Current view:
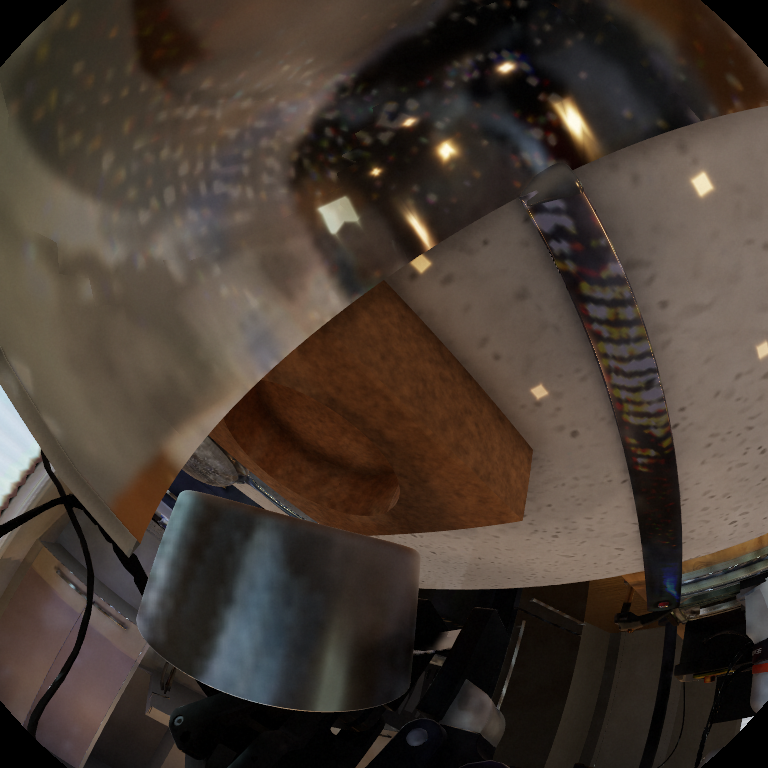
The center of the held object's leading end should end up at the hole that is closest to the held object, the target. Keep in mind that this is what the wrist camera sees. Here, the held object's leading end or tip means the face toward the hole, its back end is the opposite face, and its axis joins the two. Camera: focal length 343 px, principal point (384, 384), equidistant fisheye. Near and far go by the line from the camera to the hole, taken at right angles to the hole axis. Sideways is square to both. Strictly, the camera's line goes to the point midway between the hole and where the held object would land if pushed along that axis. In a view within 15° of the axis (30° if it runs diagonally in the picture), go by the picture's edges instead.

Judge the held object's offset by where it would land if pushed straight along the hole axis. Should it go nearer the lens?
No

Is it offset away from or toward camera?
Toward

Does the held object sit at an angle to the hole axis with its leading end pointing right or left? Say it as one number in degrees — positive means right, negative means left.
-16

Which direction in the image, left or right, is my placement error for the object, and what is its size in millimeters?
Right, 7.8 mm

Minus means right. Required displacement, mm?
7.8 mm

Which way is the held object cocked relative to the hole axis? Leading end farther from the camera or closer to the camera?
closer
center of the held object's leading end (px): (299, 528)
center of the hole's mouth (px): (303, 459)
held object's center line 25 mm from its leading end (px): (274, 639)
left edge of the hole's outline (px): (220, 403)
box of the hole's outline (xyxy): [220, 379, 399, 515]
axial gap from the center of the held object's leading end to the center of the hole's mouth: 21.5 mm
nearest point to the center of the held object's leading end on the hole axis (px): (262, 523)
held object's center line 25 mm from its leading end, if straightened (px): (241, 630)
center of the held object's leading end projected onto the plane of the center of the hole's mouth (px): (342, 452)
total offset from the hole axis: 17.2 mm
